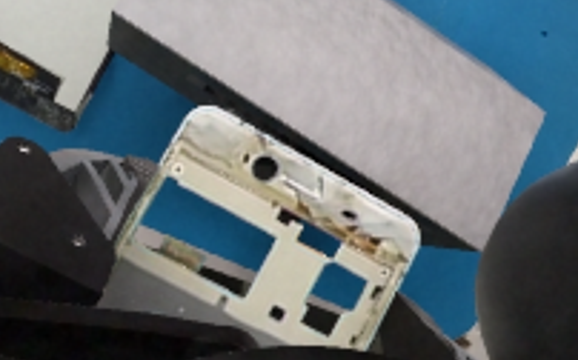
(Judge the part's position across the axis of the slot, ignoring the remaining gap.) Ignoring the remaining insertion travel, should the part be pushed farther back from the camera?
Yes.

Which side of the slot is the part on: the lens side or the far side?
the lens side

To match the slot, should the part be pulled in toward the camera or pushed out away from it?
Pushed out

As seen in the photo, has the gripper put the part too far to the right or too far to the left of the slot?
It has put it too far to the right.

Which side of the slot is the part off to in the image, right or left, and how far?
Right, 1.9 mm

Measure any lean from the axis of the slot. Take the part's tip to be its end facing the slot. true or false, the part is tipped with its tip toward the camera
true
